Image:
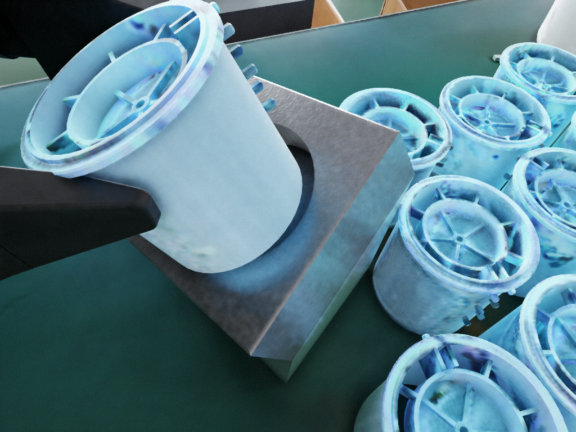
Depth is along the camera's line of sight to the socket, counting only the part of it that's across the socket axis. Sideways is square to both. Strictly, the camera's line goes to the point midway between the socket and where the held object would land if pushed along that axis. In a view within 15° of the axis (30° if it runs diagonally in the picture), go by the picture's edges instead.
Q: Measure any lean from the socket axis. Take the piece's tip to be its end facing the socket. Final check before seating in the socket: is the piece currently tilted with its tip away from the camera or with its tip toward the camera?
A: It is tilted with its tip 6° toward the camera.

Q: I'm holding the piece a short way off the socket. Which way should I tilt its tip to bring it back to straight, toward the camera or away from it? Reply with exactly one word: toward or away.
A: away

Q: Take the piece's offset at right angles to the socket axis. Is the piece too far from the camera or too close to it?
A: Too close to the camera, by 4.8 mm.

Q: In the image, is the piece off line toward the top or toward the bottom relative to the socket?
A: Toward the bottom

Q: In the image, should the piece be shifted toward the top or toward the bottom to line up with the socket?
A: Toward the top

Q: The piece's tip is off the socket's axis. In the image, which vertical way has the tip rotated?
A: Down

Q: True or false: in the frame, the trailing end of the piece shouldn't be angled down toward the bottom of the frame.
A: False
